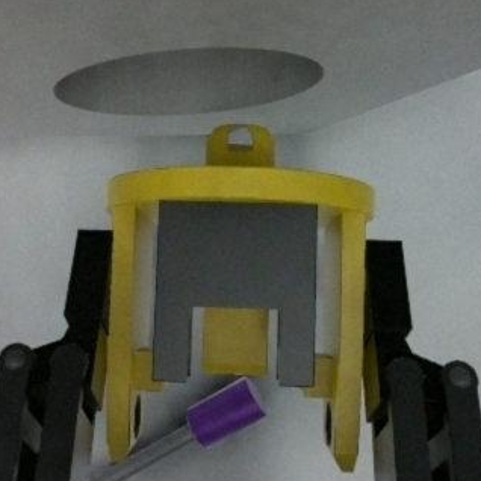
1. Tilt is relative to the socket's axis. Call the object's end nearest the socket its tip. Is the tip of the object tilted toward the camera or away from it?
away

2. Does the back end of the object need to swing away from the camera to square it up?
Yes

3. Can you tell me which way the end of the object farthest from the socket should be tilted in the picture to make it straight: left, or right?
Right

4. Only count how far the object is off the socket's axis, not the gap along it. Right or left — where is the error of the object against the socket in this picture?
Right

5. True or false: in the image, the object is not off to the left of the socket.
True

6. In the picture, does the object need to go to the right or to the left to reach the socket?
It needs to go to the left.
